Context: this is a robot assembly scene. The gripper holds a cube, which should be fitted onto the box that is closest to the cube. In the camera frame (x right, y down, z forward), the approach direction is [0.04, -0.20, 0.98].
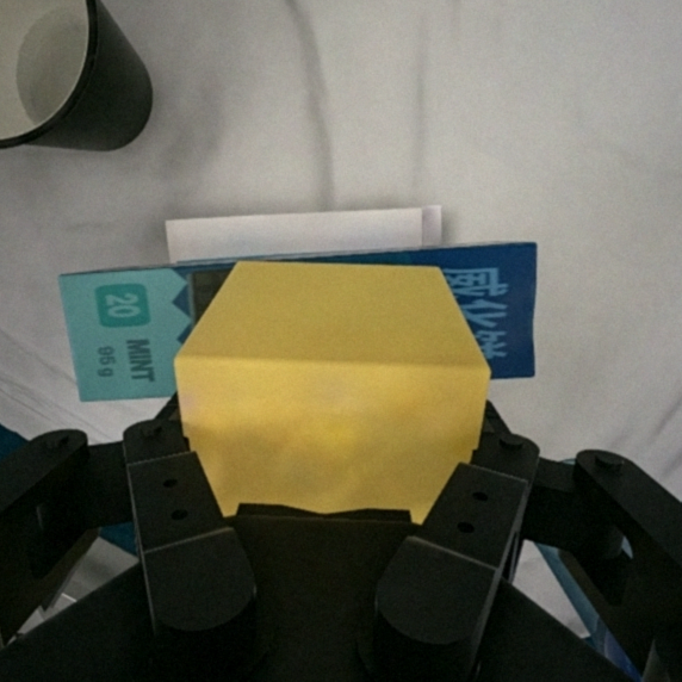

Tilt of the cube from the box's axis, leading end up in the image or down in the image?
Up
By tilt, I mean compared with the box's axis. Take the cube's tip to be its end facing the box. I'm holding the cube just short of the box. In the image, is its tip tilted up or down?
Up
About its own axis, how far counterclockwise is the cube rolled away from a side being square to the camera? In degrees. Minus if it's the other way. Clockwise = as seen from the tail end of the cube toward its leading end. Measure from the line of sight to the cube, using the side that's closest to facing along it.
1
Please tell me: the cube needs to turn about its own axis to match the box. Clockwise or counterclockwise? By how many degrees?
6° counterclockwise
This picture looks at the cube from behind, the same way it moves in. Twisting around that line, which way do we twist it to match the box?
Counterclockwise.
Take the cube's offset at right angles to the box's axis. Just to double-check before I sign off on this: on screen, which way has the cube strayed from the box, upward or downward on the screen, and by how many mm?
Downward, 7.7 mm
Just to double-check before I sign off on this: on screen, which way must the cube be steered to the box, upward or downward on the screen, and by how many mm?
Upward, 7.7 mm
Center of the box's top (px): [296, 326]
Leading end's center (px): [335, 352]
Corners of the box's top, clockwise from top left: [55, 274], [539, 241], [536, 379], [78, 403]
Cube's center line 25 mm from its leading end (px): [333, 387]
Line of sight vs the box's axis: 12°
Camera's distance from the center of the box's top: 19.4 cm
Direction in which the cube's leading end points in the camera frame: [0.03, -0.44, 0.90]
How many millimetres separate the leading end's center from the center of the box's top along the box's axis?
Can't tell exactly from nearly end-on: probably 3 to 24 mm. A look from the side would help.
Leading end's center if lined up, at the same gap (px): [293, 331]
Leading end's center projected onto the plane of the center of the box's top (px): [335, 346]
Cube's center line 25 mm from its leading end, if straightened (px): [332, 370]
